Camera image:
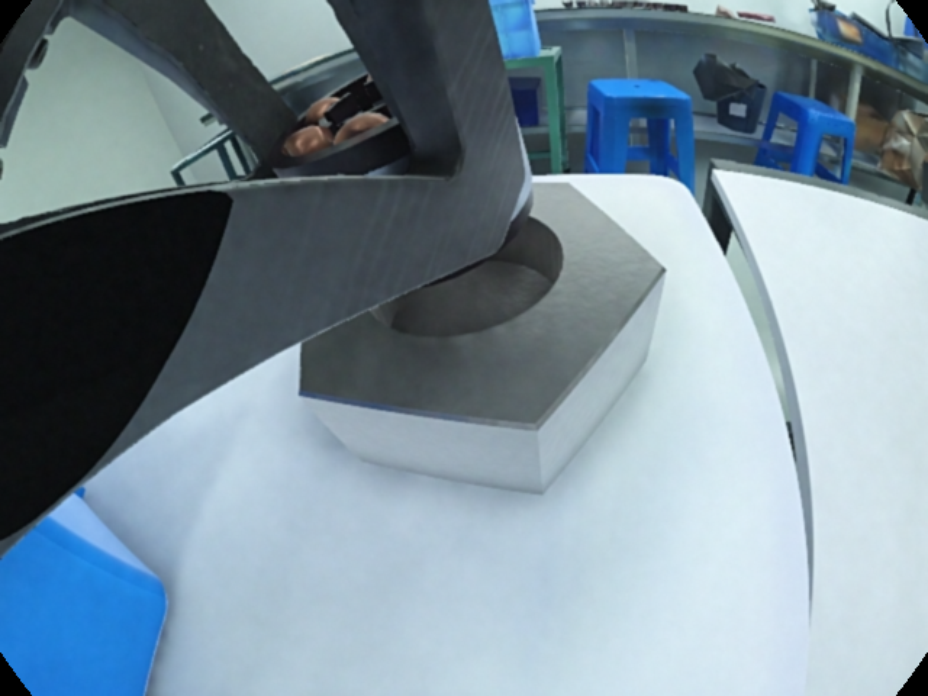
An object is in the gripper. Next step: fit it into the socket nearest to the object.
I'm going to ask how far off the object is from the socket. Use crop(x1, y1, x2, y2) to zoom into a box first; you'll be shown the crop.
crop(310, 40, 700, 430)
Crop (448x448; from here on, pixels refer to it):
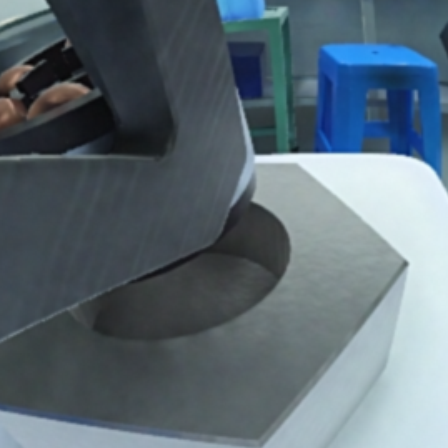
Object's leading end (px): (142, 196)
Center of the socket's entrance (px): (171, 252)
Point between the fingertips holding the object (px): (80, 173)
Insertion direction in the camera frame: [0.20, 0.64, 0.74]
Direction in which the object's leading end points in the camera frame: [0.32, 0.49, 0.81]
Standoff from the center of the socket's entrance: 10.8 mm
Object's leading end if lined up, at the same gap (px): (156, 195)
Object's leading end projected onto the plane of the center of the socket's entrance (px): (158, 251)
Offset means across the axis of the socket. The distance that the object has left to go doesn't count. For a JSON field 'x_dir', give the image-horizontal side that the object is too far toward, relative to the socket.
left
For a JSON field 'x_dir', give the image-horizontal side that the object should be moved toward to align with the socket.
right
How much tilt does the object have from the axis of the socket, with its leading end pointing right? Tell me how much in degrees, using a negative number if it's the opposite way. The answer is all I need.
8
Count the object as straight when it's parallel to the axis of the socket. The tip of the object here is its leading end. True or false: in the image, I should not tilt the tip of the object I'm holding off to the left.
False
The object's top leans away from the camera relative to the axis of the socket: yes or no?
No
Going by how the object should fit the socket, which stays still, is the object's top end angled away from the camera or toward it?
The top end is angled 8 degrees toward the camera.
